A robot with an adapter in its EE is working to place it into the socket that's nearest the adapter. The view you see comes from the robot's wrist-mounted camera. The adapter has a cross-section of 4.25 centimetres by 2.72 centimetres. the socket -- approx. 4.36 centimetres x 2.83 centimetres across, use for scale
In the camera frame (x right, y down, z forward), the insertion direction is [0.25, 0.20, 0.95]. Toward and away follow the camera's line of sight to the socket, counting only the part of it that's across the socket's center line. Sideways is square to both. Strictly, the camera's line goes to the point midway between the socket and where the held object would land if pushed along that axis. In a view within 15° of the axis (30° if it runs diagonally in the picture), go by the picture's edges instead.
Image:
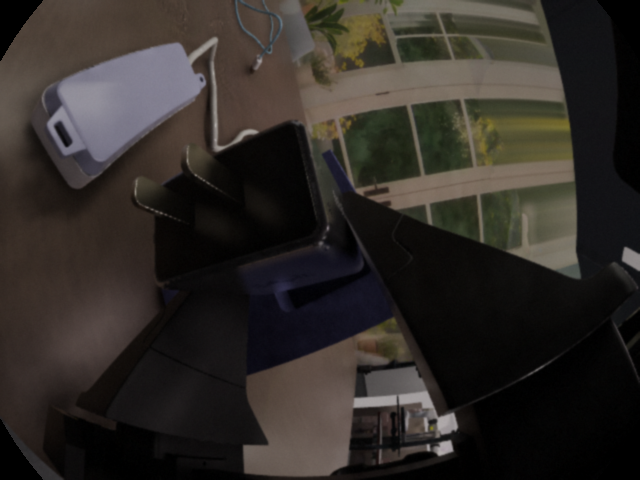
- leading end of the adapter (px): (302, 250)
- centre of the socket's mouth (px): (313, 263)
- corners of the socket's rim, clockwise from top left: (260, 257), (344, 211), (375, 270), (283, 314)
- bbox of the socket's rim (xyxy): [260, 211, 375, 314]
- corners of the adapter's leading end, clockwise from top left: (250, 232), (347, 201), (366, 270), (260, 296)
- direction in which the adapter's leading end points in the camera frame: [0.27, 0.21, 0.94]
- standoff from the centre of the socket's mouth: 12.6 mm
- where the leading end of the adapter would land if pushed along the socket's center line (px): (312, 254)
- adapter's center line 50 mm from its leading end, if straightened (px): (225, 209)

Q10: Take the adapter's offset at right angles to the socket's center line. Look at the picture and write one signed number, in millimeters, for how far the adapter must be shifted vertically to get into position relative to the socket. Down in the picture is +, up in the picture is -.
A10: +3.1 mm

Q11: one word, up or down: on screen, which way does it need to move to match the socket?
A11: down

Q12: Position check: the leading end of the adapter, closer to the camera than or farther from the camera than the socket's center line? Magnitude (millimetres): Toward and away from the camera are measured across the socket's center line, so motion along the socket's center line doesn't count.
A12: farther, 2.4 mm

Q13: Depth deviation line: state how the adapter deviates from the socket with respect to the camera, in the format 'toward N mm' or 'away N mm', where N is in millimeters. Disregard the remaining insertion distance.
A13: away 2.4 mm

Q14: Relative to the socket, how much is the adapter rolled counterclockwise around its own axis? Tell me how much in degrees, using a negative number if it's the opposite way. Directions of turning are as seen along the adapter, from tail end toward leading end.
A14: -12

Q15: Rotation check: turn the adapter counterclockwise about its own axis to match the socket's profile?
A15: yes

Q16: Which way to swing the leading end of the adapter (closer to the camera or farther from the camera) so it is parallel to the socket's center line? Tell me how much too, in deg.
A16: farther, 1 deg

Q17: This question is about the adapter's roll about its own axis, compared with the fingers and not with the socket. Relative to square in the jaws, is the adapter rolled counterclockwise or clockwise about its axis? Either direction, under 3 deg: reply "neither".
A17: clockwise
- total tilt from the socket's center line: 1 deg
